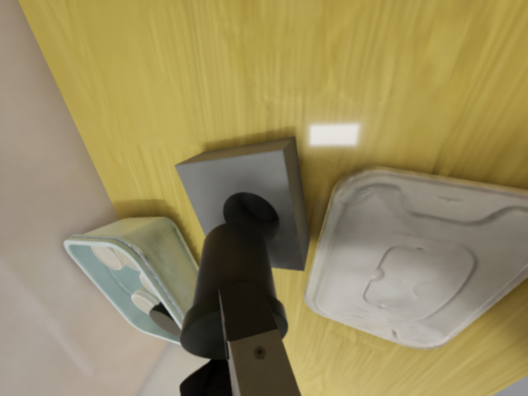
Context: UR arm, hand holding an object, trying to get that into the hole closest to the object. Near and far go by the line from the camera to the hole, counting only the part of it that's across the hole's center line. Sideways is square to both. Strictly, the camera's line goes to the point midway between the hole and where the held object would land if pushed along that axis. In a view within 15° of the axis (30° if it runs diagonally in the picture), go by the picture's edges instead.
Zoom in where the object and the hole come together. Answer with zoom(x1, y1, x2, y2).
zoom(170, 170, 330, 330)
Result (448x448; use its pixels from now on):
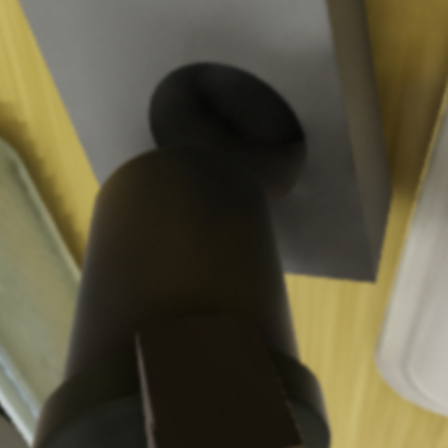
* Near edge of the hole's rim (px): [262, 80]
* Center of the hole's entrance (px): [224, 138]
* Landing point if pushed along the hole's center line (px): [207, 172]
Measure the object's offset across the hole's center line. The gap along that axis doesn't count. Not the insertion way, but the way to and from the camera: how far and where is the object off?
18.0 mm too far from the camera
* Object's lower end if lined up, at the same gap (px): [200, 173]
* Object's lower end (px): [183, 208]
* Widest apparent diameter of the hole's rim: 170 px
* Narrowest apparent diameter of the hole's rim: 127 px
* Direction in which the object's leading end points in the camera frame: [-0.13, -0.53, 0.84]
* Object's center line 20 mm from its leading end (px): [183, 258]
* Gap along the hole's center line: 19.1 mm
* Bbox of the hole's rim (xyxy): [149, 63, 306, 204]
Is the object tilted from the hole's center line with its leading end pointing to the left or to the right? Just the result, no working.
Left
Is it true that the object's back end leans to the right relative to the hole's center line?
Yes
